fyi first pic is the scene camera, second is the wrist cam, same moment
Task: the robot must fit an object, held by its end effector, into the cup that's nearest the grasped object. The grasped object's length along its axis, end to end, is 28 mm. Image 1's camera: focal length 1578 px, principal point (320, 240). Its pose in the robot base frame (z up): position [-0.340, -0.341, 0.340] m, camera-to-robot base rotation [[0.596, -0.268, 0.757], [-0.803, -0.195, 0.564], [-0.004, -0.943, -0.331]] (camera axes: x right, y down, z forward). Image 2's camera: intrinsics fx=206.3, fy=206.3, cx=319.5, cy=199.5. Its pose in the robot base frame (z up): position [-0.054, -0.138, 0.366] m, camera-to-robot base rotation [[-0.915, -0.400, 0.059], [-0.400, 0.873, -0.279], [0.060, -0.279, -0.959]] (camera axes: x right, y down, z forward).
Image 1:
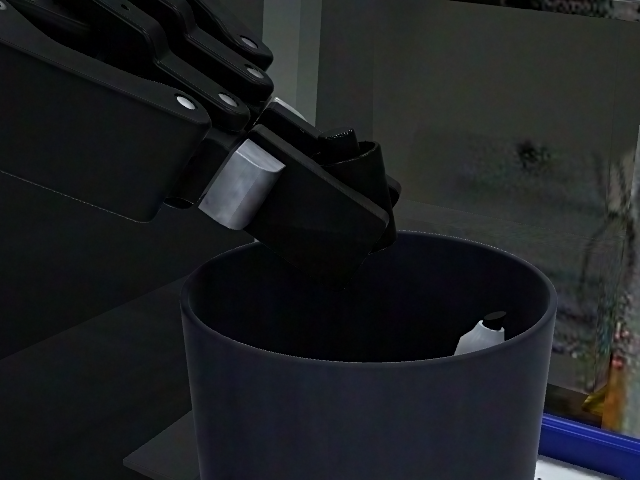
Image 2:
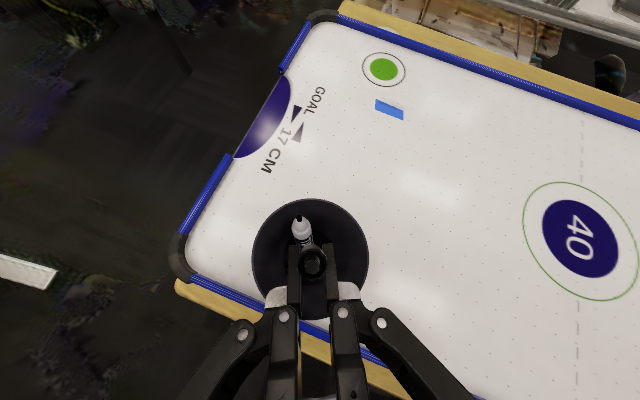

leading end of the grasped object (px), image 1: (364, 246)
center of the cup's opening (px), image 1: (368, 289)
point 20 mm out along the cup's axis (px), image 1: (368, 208)
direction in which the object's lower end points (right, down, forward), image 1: [0.25, 0.93, 0.27]
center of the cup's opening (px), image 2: (311, 254)
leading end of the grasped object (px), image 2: (311, 255)
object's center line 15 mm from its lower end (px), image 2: (311, 261)
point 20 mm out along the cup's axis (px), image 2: (311, 253)
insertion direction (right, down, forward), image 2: [-0.06, 0.28, 0.96]
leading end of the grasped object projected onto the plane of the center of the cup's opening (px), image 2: (311, 255)
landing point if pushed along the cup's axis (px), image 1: (364, 288)
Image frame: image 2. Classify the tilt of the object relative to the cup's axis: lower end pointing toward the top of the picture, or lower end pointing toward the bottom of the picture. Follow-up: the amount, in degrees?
15 degrees up
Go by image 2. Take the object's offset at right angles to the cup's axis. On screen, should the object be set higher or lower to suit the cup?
higher
